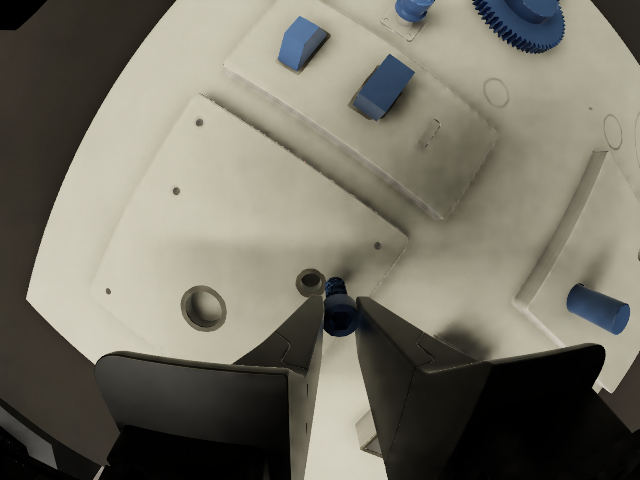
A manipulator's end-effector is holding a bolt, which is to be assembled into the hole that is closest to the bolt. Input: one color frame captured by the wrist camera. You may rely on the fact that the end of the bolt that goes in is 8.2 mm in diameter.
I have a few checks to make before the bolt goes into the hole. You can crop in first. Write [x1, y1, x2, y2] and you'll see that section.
[260, 210, 390, 340]
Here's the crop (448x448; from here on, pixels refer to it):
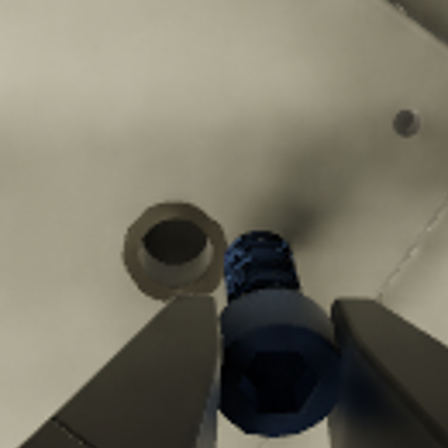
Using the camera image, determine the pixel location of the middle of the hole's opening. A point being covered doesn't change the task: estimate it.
[175, 253]
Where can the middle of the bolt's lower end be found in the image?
[258, 260]
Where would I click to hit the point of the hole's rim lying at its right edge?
[212, 247]
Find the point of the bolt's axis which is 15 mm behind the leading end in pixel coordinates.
[267, 319]
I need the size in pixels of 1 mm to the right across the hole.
8.3
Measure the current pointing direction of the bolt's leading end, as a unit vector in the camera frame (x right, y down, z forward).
[-0.03, -0.28, 0.96]
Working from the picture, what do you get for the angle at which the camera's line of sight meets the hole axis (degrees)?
16°
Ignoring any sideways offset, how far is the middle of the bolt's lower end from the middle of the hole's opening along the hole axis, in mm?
3.7 mm
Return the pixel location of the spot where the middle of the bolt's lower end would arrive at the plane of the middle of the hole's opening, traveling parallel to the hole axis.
[255, 251]
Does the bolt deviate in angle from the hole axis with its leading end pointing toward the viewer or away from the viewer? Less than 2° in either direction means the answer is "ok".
toward
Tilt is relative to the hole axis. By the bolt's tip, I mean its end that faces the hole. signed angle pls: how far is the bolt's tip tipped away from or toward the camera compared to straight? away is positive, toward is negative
-7°
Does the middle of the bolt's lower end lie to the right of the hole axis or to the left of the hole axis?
right
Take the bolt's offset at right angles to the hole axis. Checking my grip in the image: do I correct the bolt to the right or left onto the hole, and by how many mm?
Left, 9.5 mm
